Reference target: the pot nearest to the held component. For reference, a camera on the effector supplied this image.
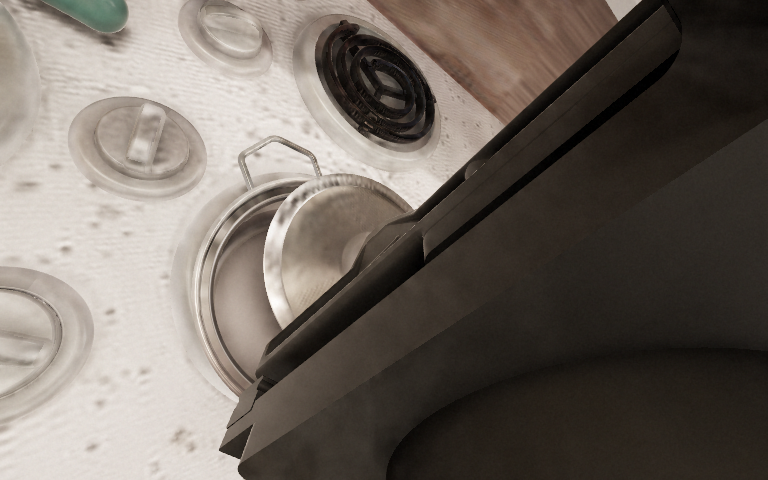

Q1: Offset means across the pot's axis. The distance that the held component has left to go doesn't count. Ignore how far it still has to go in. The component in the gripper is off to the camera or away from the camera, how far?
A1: Away from the camera, 20.6 mm.
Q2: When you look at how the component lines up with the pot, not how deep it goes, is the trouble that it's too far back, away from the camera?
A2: Yes
